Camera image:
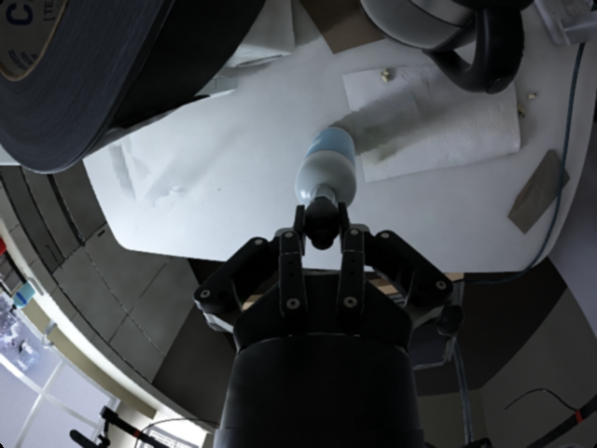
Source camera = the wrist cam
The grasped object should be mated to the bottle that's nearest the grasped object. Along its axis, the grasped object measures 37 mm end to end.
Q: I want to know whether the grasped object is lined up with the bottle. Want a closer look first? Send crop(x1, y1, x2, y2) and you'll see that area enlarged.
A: crop(270, 170, 370, 270)
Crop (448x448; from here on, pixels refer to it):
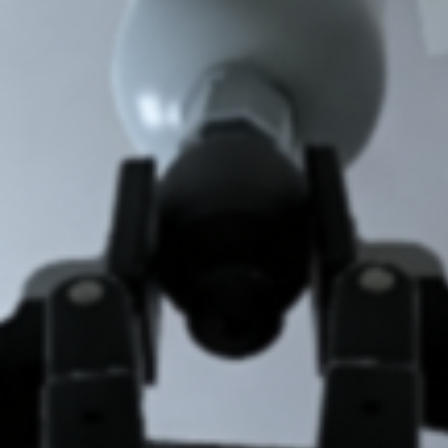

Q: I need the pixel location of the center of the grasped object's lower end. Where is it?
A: [232, 200]

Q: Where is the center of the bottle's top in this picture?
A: [233, 159]

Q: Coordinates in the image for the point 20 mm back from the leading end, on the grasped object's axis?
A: [233, 265]

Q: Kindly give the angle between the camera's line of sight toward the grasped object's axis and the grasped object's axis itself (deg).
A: 32

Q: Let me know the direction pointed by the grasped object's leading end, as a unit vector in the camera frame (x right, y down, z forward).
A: [0.06, -0.56, 0.83]

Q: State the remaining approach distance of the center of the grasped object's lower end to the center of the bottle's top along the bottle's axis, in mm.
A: 23.1 mm

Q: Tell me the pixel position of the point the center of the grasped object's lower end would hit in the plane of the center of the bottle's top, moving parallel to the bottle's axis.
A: [243, 139]

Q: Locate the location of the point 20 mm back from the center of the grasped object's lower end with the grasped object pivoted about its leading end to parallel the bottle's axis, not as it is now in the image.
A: [220, 263]

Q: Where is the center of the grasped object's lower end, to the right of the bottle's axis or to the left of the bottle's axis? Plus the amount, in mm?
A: 1.3 mm right

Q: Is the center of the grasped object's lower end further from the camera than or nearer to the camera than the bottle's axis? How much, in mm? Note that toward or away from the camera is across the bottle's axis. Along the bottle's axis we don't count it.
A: 4.9 mm nearer

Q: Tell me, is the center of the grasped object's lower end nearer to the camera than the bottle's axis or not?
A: yes
